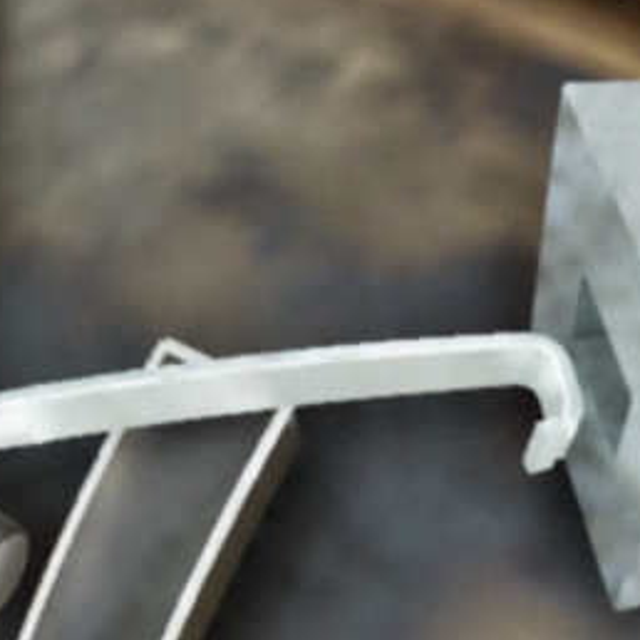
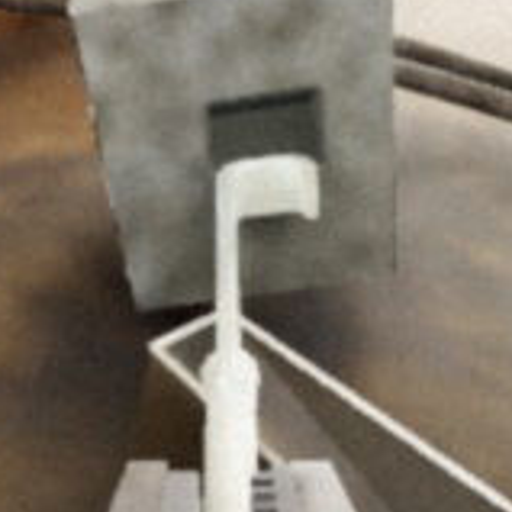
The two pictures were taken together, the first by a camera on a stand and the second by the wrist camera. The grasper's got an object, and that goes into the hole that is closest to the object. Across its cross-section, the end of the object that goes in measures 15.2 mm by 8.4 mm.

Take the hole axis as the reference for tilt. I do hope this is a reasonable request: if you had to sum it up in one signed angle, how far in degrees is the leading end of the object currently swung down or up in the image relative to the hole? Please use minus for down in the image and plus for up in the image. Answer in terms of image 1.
-5°
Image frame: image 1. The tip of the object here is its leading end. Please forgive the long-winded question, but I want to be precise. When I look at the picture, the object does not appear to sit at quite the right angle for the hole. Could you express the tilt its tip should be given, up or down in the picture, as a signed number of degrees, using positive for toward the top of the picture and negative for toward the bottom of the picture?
+5°
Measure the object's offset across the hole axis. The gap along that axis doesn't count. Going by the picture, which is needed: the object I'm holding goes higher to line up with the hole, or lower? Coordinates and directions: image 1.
higher
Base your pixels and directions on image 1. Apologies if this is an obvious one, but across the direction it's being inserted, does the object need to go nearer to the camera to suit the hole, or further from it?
nearer
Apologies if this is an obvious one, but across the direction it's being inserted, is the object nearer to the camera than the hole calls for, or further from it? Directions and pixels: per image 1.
further
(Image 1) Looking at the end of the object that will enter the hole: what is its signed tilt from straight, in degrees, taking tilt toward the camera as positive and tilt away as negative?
-7°
